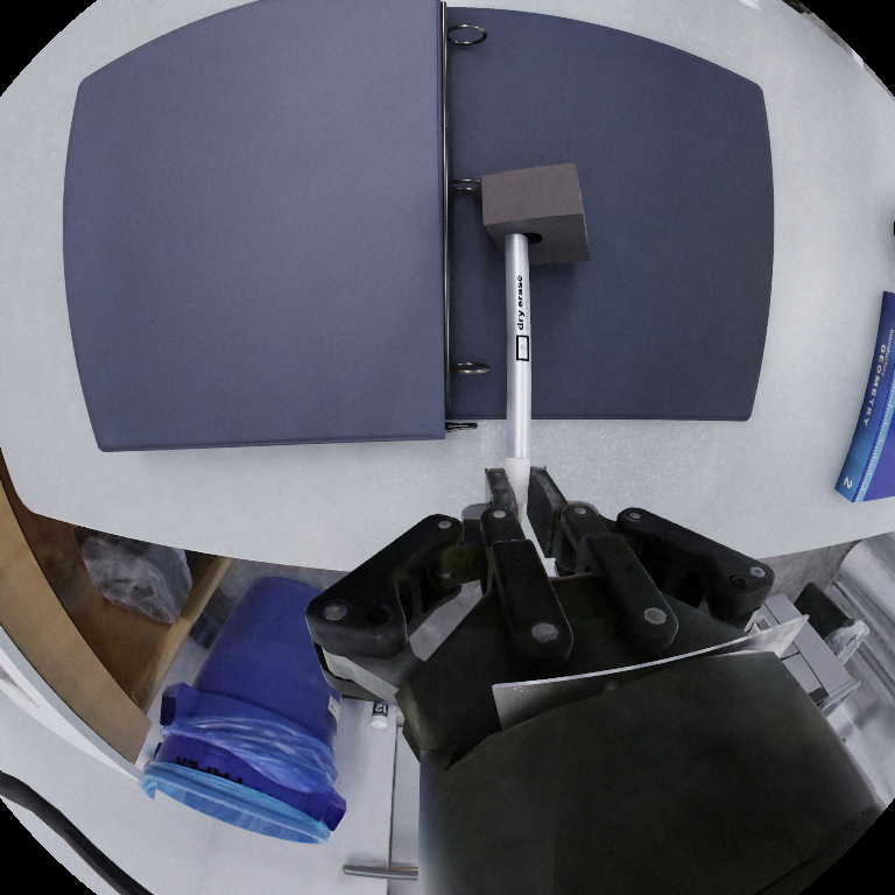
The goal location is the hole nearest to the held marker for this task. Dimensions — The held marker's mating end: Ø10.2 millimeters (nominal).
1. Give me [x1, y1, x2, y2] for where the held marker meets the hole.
[480, 200, 600, 320]
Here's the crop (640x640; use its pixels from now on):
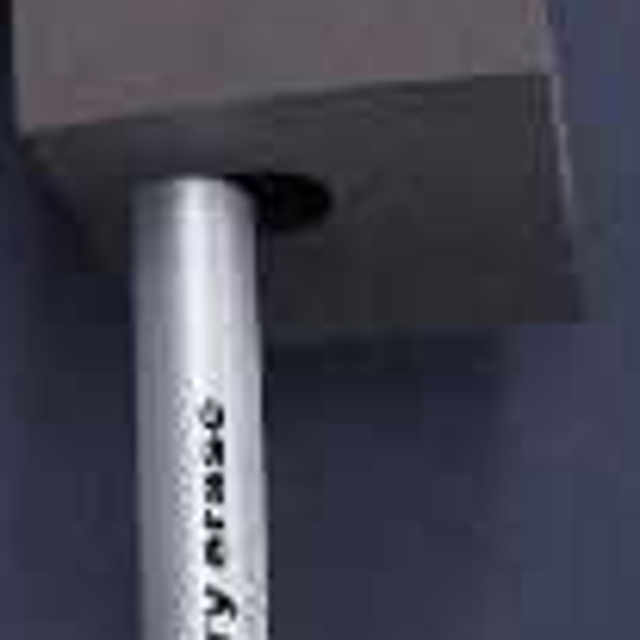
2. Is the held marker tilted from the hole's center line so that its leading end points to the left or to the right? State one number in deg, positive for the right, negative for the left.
+1
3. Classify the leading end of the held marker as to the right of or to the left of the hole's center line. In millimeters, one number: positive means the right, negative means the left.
-6.3
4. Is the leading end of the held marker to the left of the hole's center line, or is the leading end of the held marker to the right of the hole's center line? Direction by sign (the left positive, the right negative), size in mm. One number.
+6.3
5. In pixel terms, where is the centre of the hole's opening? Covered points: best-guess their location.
(264, 203)
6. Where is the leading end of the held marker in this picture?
(191, 198)
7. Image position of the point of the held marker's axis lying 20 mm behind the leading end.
(198, 406)
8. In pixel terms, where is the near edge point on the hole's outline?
(263, 170)
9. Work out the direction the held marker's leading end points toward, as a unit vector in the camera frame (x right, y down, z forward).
[0.01, -1.00, -0.06]
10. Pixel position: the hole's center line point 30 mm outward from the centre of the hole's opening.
(284, 516)
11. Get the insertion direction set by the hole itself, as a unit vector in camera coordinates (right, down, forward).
[0.00, -1.00, -0.03]
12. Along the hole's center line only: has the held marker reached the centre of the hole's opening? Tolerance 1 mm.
Yes
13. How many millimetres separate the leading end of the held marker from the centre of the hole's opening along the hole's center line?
0.8 mm
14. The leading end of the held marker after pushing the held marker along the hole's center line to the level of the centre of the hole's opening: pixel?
(190, 190)
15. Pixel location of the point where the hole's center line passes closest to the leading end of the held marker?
(265, 211)
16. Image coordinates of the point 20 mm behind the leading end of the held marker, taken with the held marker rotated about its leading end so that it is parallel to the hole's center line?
(203, 404)
